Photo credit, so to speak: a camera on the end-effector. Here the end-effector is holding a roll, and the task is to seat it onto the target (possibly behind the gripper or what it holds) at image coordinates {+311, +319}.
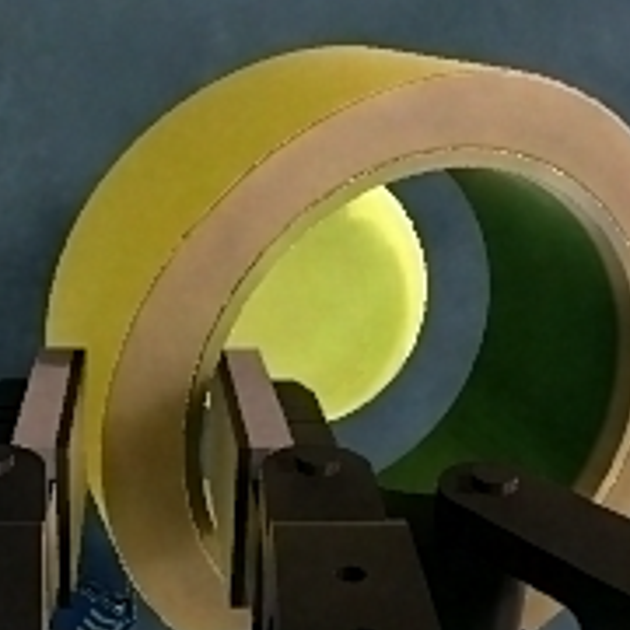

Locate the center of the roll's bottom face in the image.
[319, 317]
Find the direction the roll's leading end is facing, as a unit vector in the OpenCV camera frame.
[-0.23, -0.18, 0.96]
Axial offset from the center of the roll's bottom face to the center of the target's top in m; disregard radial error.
0.011 m
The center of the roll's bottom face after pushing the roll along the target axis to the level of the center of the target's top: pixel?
[307, 304]
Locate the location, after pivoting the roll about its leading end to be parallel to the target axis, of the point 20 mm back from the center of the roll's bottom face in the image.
[342, 343]
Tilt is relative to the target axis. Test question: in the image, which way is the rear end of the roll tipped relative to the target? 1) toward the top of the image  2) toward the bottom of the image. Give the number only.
2
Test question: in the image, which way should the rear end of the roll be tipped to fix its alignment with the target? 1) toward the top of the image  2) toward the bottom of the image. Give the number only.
1
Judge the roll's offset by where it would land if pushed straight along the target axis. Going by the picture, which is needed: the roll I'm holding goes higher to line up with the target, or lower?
lower
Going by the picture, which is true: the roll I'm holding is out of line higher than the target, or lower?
higher
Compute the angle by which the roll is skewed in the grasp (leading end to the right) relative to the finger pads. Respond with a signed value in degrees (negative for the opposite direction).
-13
